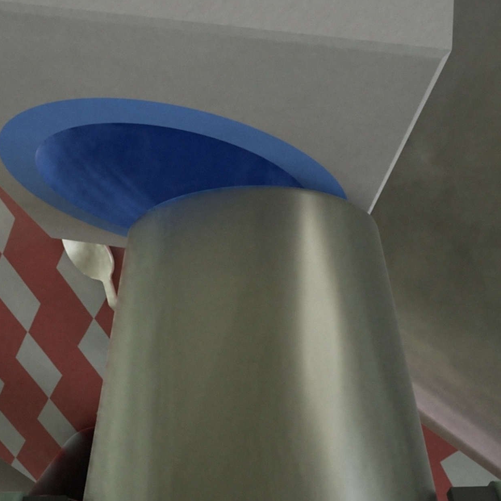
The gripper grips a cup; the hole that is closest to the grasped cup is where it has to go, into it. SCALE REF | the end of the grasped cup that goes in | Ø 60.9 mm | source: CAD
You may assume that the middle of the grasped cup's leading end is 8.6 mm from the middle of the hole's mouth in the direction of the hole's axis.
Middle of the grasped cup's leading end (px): [252, 242]
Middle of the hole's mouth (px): [176, 197]
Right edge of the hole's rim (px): [310, 221]
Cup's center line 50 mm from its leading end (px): [258, 488]
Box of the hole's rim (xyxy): [35, 122, 312, 245]
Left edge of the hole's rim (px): [38, 172]
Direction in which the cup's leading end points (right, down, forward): [-0.02, -0.93, 0.37]
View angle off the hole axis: 67.6°
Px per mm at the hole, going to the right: 4.4
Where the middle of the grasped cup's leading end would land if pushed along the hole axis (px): [257, 206]

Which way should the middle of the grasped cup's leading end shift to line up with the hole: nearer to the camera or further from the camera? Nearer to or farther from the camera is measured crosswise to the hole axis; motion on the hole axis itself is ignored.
Further

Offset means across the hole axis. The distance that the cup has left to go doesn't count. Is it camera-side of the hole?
Yes.

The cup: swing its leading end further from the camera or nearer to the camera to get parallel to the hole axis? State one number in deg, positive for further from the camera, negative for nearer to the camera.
-3.9

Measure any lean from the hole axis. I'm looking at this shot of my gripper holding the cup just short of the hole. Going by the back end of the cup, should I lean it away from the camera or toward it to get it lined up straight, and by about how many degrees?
Away from the camera, 3.9°

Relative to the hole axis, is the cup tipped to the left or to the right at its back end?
Right
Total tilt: 9.9°
